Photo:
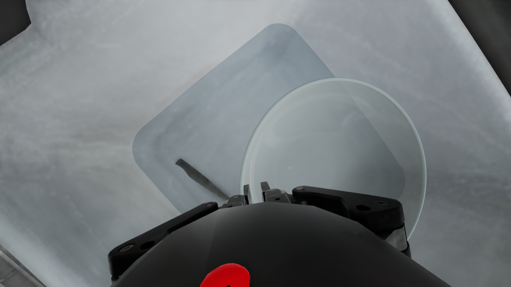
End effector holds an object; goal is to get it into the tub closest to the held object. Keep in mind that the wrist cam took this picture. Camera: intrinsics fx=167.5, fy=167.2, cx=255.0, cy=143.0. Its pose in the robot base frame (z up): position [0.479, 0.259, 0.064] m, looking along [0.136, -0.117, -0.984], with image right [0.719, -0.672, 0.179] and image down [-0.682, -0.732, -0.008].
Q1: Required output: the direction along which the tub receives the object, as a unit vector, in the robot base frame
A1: [0.00, 0.00, -1.00]
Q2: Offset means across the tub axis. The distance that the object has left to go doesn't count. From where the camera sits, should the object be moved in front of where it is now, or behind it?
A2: in front
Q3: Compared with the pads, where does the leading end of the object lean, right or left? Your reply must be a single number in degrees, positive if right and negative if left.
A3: -9
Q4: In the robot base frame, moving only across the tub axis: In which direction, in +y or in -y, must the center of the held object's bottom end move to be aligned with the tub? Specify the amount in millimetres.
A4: 12.3 mm +y
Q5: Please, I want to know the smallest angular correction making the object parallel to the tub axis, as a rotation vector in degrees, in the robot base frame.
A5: [-1, 0, 0]
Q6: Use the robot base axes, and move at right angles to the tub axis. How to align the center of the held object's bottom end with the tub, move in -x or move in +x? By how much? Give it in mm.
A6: 11.1 mm -x
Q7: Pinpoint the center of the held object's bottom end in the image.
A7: (307, 169)
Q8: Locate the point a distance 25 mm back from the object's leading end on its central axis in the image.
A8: (318, 173)
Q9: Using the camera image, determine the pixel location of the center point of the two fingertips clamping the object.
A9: (256, 194)
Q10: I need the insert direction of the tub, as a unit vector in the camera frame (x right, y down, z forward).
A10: [-0.18, 0.01, 0.98]
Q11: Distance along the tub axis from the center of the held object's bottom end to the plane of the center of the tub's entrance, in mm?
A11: Unclear at this size: probably 0 to 20 mm. A closer look would settle it.
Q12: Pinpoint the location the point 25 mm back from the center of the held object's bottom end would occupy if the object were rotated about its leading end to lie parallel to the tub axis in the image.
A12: (317, 172)
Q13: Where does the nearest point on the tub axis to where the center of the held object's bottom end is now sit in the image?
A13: (295, 168)
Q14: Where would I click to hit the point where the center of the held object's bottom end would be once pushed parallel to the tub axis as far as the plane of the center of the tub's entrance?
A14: (305, 169)
